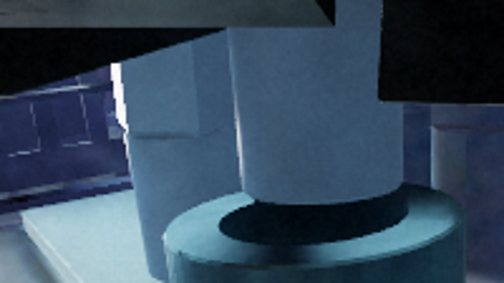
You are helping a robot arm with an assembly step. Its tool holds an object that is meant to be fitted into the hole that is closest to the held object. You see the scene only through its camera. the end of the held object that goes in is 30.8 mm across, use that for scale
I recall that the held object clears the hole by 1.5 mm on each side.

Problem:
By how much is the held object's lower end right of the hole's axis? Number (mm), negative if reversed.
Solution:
2
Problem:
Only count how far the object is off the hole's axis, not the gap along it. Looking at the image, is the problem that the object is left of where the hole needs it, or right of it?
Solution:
It's right of it.
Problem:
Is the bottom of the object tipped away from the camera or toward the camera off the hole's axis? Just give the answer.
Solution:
toward
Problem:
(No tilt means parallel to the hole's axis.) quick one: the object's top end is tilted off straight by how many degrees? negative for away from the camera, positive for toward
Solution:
-2°
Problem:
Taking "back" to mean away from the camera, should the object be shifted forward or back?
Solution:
forward
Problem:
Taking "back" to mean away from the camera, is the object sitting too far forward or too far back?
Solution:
too far back
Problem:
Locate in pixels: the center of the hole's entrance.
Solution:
x=313, y=215
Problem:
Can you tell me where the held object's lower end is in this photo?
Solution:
x=322, y=187
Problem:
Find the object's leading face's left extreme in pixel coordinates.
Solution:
x=242, y=192
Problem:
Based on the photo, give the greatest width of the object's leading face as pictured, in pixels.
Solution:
160 px
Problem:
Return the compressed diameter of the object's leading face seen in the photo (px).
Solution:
33 px
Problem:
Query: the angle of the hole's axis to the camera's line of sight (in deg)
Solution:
75°
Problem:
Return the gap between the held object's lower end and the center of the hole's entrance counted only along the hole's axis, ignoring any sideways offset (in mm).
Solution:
1 mm
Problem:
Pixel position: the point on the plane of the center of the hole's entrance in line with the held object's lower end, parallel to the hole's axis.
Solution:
x=323, y=194
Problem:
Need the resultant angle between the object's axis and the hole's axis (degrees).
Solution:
2°
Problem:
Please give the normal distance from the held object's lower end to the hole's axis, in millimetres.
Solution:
15 mm
